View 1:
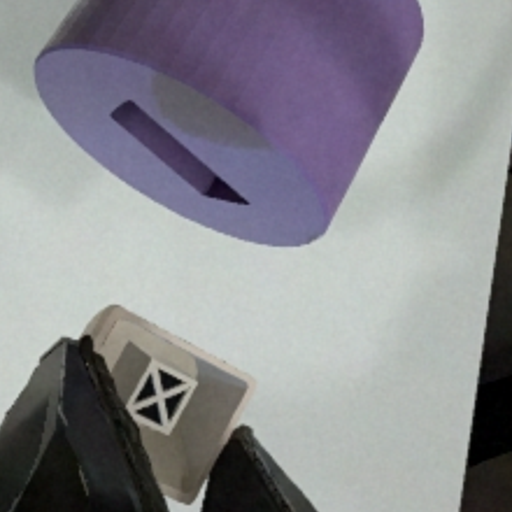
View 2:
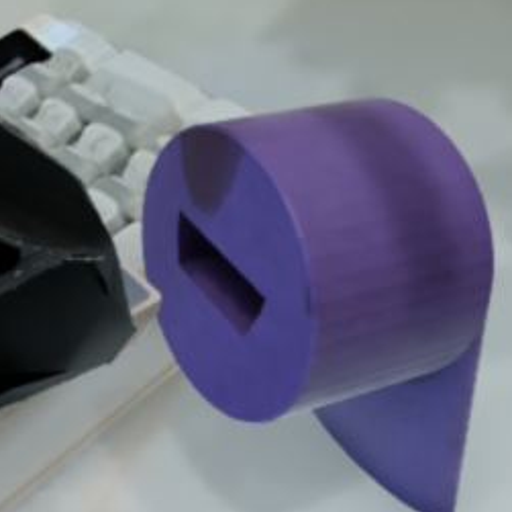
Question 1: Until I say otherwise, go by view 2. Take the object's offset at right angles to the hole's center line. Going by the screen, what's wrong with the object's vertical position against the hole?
It's high

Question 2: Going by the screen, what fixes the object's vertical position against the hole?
Bring it lower

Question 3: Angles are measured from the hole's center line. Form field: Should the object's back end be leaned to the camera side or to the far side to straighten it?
The back end should be leaned 2° to the camera side.

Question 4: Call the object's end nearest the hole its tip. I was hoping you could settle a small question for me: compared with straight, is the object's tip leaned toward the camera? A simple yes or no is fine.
Yes

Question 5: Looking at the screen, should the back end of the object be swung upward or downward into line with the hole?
upward

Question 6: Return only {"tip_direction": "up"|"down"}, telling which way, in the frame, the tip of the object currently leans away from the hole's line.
{"tip_direction": "up"}

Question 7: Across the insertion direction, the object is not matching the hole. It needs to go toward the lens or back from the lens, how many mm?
Back from the lens, 13 mm.

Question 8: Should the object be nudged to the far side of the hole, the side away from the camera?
Yes

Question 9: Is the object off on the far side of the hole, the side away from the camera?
No
